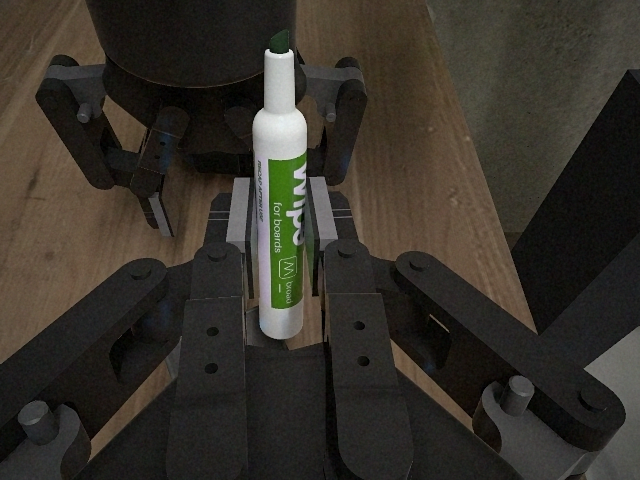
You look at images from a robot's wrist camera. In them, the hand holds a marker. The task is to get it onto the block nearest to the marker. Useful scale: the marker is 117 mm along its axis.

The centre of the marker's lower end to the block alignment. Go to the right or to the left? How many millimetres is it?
22.8 mm left

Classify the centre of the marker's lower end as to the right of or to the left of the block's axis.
Right

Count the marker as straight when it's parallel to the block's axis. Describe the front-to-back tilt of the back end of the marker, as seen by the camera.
Leaning away from the camera

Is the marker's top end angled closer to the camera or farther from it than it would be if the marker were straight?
It's angled farther from the camera.

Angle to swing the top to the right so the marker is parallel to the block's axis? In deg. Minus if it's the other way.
-2

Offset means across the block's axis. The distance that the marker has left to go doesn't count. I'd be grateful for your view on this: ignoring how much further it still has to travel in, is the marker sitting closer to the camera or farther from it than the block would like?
farther

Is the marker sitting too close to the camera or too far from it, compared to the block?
Too far

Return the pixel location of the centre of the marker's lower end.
(281, 322)

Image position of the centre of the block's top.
(234, 370)

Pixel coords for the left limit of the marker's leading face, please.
(259, 325)

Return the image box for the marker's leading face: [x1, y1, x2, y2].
[259, 306, 303, 340]

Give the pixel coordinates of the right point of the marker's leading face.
(302, 320)

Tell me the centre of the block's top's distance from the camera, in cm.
22.6 cm

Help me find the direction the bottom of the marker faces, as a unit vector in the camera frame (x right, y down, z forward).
[-0.04, 0.78, 0.63]

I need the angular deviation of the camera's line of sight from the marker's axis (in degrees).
41

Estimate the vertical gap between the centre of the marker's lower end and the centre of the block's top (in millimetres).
28.9

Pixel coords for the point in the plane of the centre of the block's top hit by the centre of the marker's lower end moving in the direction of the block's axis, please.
(282, 351)

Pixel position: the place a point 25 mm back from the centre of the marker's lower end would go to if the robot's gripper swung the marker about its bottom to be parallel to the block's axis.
(280, 292)
